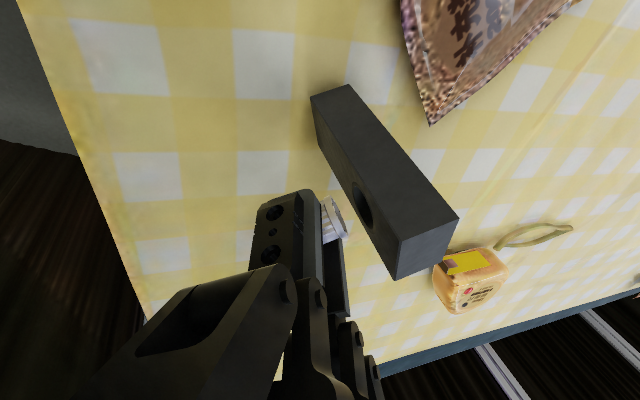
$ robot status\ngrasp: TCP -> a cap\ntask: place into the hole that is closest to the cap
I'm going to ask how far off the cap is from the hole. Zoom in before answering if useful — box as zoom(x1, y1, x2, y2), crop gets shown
zoom(290, 180, 390, 280)
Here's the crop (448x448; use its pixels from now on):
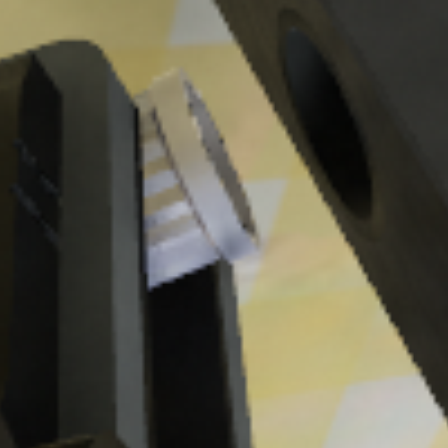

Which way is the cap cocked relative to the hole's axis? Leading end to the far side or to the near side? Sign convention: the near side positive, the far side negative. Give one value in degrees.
+15

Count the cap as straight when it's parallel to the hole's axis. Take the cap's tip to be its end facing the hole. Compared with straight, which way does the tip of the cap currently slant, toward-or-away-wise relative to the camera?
Toward the camera

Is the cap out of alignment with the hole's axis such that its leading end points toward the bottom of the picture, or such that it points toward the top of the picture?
Up

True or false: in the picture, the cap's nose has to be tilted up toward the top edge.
False
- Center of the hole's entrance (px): (327, 124)
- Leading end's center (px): (220, 158)
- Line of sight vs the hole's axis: 76°
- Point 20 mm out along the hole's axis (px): (113, 206)
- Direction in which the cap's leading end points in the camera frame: [0.90, -0.41, -0.14]
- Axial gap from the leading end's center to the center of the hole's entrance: 10 mm
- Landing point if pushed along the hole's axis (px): (329, 116)
